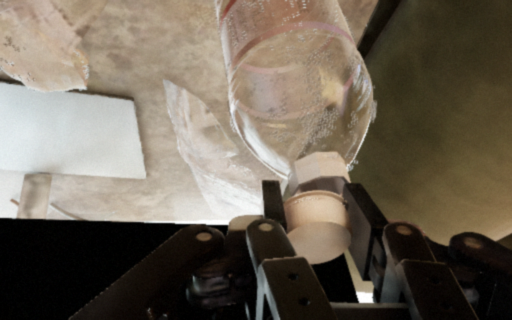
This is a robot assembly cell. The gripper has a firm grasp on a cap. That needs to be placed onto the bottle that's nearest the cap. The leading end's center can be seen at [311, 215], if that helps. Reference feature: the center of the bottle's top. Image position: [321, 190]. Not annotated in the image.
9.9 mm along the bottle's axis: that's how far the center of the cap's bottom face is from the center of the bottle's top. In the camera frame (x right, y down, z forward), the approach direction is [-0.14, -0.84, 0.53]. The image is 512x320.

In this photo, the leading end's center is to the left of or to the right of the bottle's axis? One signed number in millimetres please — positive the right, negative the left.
-6.1
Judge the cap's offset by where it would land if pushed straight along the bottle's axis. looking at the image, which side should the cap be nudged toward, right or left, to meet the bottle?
right
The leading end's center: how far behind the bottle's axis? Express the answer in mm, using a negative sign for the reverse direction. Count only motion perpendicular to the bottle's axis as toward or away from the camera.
0.2
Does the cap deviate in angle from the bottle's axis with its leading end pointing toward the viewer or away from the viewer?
Away
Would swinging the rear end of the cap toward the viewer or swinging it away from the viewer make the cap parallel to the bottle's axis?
Away
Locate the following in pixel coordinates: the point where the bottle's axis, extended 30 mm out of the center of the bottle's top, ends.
[338, 261]
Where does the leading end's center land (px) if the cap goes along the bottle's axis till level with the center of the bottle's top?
[306, 194]
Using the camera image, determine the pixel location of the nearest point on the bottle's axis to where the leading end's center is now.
[326, 212]
